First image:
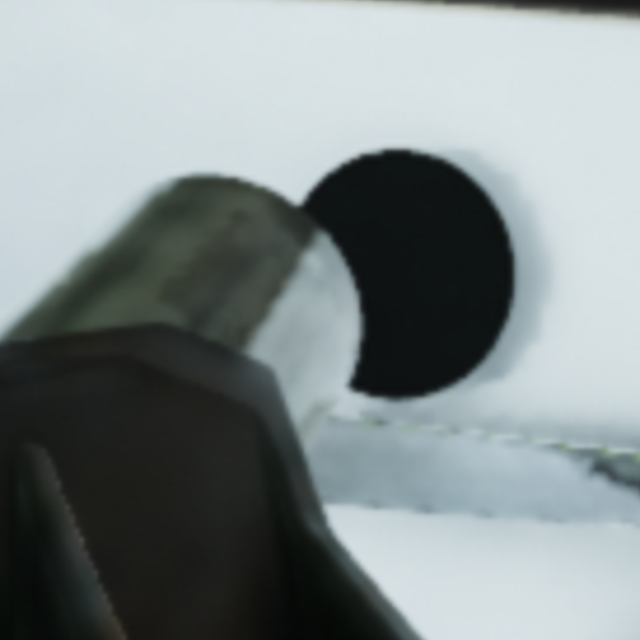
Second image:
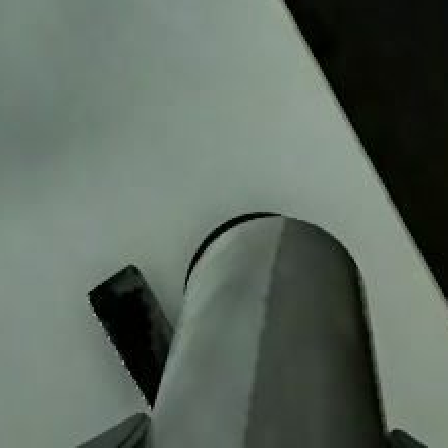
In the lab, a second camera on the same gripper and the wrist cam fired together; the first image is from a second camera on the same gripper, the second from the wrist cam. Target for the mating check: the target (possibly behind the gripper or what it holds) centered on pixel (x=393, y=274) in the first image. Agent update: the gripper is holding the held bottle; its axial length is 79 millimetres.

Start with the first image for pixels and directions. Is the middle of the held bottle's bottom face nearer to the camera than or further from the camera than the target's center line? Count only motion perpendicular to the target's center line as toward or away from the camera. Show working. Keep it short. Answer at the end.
Leading end at (218, 313), target at (393, 274)
Gap along the axis ≈ 43.7 mm
Pushed straight on, it lands at (373, 303)
Its miss has a component of 21.6 px further from the camera
Scale that way ≈ 7.08 px/mm
Offset = 21.6 / 7.08 = 3.1 mm
Answer: Further

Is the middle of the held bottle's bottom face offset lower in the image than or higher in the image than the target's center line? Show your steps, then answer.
Leading end at (218, 313), target at (393, 274)
Gap along the axis ≈ 43.7 mm
Pushed straight on, it lands at (373, 303)
Its miss has a component of 28.2 px toward the bottom of the picture
Scale that way ≈ 7.67 px/mm
Offset = 28.2 / 7.67 = 3.7 mm
Answer: Lower

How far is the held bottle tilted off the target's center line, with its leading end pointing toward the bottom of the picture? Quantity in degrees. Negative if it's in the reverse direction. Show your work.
Leading end at (218, 313)
10 mm back along its center line: (189, 349)
If it were straight, that would be at (174, 316)
The difference has a component of 33.0 px toward the bottom of the picture
At about 9.57 px/mm, that's 33.0 / 9.57 = 3.4 mm
Its rear end leans asin(3.4 / 10) = 20° that way, so its leading end points toward the top of the picture
Answer: -20
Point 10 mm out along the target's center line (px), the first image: (363, 275)
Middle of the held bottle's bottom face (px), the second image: (276, 308)
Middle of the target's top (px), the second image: (261, 292)
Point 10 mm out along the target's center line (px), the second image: (269, 296)
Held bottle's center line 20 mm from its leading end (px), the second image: (273, 362)
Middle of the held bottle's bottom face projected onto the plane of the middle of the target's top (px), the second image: (239, 292)

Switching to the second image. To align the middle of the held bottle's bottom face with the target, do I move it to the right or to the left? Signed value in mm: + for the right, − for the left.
4.8

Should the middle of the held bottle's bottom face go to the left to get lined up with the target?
No
